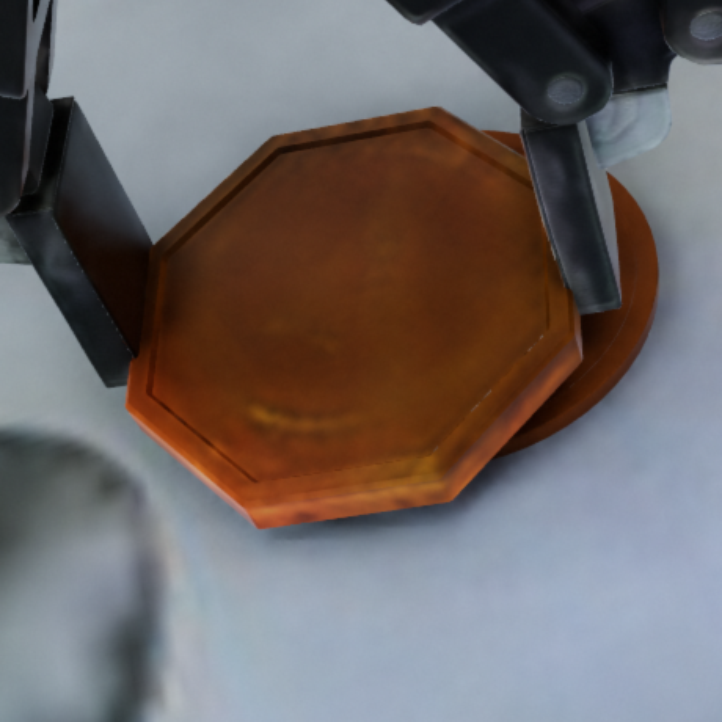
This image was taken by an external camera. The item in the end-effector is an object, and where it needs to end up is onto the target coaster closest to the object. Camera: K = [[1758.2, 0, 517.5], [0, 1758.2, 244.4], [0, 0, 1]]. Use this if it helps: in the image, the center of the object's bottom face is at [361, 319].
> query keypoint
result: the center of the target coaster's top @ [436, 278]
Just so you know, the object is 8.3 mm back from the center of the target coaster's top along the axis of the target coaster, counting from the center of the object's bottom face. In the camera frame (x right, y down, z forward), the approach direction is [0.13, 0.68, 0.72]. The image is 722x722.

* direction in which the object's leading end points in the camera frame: [0.20, 0.60, 0.78]
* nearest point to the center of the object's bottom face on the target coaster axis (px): [427, 240]
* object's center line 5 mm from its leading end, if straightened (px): [354, 296]
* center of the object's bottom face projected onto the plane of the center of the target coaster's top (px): [372, 357]
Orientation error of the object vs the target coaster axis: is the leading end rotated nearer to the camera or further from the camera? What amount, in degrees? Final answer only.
further, 5 degrees
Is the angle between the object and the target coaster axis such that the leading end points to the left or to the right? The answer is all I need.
right
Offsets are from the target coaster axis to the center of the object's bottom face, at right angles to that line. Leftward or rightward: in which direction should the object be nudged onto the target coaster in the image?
Rightward
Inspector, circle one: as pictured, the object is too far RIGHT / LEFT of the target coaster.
Left
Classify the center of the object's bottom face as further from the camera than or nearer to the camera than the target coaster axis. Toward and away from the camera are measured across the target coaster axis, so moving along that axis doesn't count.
nearer
